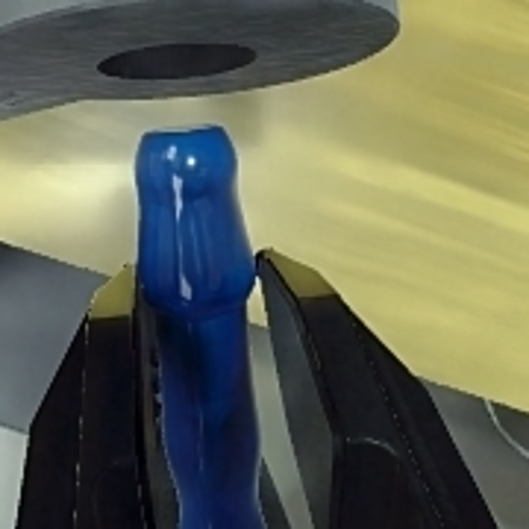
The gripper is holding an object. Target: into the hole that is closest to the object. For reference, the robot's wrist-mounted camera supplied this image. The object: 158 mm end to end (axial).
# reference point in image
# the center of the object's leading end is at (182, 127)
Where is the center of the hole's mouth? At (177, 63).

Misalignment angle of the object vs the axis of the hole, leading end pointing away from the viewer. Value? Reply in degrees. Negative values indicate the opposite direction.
-12

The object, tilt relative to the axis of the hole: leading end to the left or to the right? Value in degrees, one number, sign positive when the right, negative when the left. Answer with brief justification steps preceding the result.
Leading end at (182, 127)
50 mm back along its center line: (207, 392)
If it were straight, that would be at (202, 416)
The difference has a component of 6.9 px to the right
At about 5.57 px/mm, that's 6.9 / 5.57 = 1.2 mm
Its tail end leans asin(1.2 / 50) = 1° that way, so its leading end points to the left
So: -1

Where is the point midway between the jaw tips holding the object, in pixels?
(195, 285)

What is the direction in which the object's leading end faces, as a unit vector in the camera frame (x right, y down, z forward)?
[-0.10, -0.99, -0.14]

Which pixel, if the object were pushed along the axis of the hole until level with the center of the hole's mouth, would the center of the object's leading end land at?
(177, 68)
